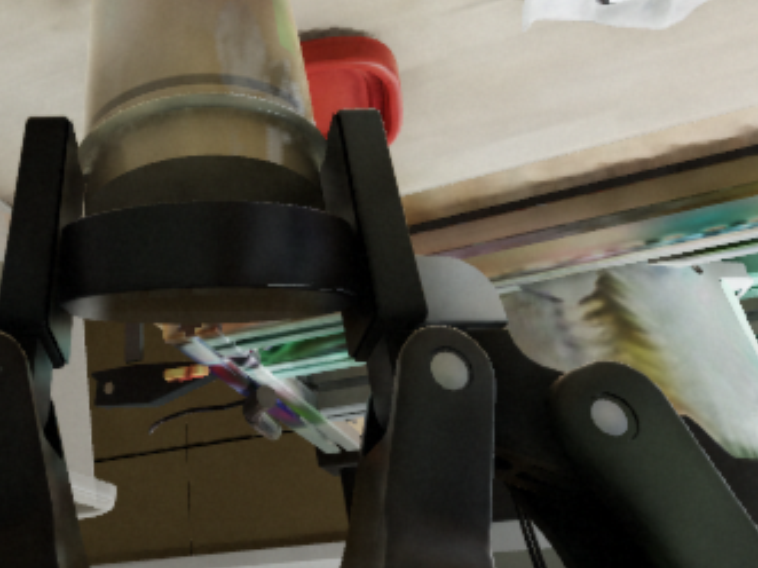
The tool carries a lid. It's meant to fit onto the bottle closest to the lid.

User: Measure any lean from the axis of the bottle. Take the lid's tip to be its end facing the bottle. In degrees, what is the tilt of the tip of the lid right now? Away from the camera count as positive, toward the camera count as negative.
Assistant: -15°

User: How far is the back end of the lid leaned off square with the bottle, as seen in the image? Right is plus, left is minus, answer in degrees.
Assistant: -2°

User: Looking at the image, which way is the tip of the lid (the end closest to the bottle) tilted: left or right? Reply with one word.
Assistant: right

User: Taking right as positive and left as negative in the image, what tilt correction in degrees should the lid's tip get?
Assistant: -2°

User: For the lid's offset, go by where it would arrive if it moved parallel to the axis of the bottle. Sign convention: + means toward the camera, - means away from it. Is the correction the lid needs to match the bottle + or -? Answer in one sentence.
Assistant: The correction is -.

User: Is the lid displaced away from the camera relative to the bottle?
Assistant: No
